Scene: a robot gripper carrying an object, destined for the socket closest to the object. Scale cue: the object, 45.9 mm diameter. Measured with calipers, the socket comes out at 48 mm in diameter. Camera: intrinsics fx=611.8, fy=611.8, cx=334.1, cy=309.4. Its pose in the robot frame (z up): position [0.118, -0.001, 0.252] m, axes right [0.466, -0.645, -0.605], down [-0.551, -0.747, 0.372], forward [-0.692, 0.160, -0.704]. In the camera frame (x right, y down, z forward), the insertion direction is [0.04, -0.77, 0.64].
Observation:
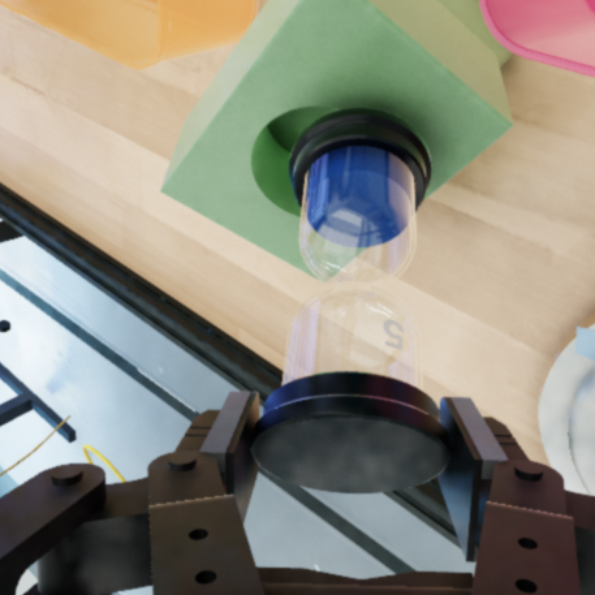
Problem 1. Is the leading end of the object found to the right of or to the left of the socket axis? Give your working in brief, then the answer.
Leading end at (359, 166), socket at (320, 168)
Gap along the axis ≈ 8.5 mm
Pushed straight in, it lands at (360, 150)
Its miss has a component of 39.1 px right
Scale that way ≈ 2.92 px/mm
Offset = 39.1 / 2.92 = 13.4 mm
Answer: Right
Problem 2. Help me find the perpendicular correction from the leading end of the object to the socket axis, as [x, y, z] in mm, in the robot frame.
[-13.2, 6.6, 5.6]
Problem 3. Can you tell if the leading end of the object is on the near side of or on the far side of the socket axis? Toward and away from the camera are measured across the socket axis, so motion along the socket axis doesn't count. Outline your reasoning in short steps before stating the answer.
Leading end at (359, 166), socket at (320, 168)
Gap along the axis ≈ 8.5 mm
Pushed straight in, it lands at (360, 150)
Its miss has a component of 20.0 px to the near side
Scale that way ≈ 2.42 px/mm
Offset = 20.0 / 2.42 = 8.3 mm
Answer: Near side
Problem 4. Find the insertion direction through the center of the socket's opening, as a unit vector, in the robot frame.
[0.00, 0.65, -0.76]
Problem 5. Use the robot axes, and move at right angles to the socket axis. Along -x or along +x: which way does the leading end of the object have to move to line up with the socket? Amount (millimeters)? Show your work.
Move right ≈ -13.4 mm, along [0.43, -0.69, -0.59]
Move to the far side ≈ 8.2 mm, along [-0.90, -0.33, -0.28]
x: -13.4 × 0.43 + 8.2 × -0.9 = -13.1 mm
Answer: -x, 13.1 mm
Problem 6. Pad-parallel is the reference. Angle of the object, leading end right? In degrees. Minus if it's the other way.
2
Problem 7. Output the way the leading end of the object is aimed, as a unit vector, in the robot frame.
[0.06, 0.66, -0.74]
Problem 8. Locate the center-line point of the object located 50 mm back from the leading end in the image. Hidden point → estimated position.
(355, 285)
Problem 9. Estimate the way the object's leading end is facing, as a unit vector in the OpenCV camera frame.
[0.05, -0.81, 0.59]
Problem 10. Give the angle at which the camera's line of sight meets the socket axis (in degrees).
37 degrees
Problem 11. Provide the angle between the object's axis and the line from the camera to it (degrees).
40 degrees
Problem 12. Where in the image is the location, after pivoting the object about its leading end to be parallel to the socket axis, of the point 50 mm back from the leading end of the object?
(356, 277)
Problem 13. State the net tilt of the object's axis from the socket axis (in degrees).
4 degrees
